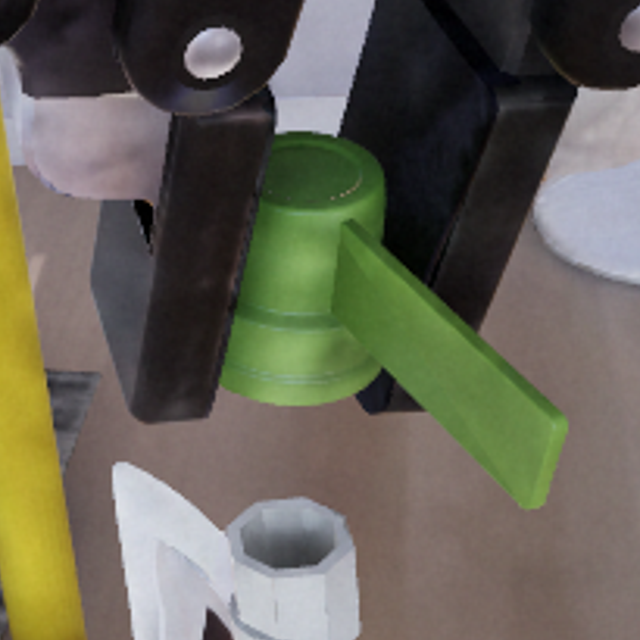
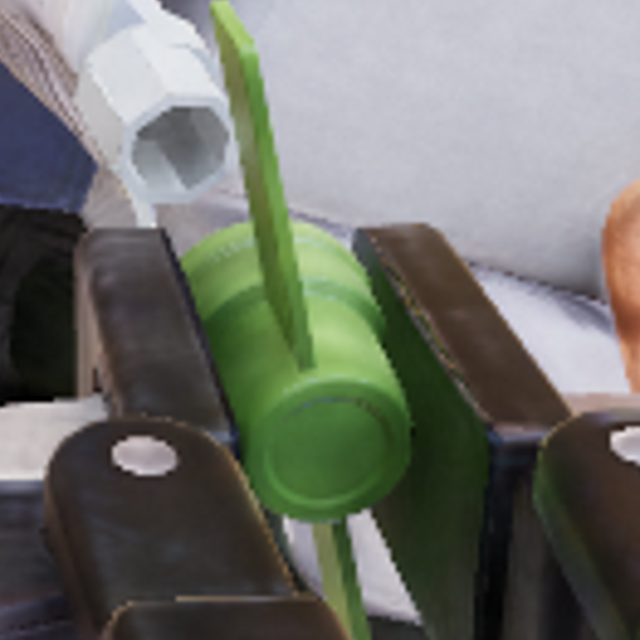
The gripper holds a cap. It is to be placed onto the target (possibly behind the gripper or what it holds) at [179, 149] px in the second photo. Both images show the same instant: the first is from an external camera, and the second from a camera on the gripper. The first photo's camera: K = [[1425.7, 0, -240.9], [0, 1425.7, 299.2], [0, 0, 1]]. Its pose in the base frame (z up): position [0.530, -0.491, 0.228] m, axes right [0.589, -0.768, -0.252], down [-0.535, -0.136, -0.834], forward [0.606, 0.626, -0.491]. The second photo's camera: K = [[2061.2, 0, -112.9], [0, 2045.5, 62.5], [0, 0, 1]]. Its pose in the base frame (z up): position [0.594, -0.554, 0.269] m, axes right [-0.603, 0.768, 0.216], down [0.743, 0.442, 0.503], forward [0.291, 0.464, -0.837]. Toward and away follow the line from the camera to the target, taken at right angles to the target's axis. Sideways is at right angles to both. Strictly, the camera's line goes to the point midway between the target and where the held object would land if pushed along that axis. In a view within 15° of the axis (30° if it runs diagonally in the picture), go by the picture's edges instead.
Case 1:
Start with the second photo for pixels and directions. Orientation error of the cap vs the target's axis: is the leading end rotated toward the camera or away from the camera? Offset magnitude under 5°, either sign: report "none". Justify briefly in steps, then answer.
If it were straight, the cap would be seen about 44° from end-on
It's seen about 34° from end-on
Its rear end leans 44 - 34 = 10° toward the camera, so its leading end points away from the camera
Final answer: Away
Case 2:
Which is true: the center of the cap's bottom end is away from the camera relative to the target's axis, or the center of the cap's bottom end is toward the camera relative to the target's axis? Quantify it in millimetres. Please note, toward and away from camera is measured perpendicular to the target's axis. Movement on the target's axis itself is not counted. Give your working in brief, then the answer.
The second photo: leading end at (258, 315), target at (179, 149)
The first photo: leading end at (282, 343), target at (288, 536)
Let g be the gap along the axis, d the offset away from the second photo's camera, and s the offset to the right in the second photo
s ≈ -1.7 mm
In the second photo it looks 14.7 mm out along the axis: 0.63 g + 0.78 d + 0.01 s = 14.7
In the first photo it looks 1.1 mm across the axis (right is positive): -0.7 d - 0.72 s = 1.1
Solving: g = 23.1 mm, d = 0.2 mm
Final answer: Away, 0.2 mm
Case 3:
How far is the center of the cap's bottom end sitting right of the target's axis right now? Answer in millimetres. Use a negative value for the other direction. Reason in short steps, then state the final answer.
Leading end at (258, 315), target at (179, 149)
Gap along the axis ≈ 23.2 mm
Pushed straight on, it lands at (164, 160)
Its miss has a component of 18.7 px left
Scale that way ≈ 11.11 px/mm
Offset = 18.7 / 11.11 = 1.7 mm
Final answer: -1.7
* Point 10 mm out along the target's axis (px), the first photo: (281, 460)
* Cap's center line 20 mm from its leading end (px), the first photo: (302, 167)
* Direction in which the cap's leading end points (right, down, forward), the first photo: [0.14, 0.78, 0.61]
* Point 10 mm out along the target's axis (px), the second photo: (218, 211)
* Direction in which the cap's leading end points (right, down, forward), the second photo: [-0.10, -0.39, 0.91]
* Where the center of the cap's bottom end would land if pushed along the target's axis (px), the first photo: (299, 527)
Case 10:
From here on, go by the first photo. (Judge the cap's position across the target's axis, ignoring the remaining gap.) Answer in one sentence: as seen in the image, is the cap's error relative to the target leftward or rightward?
Its error is rightward.
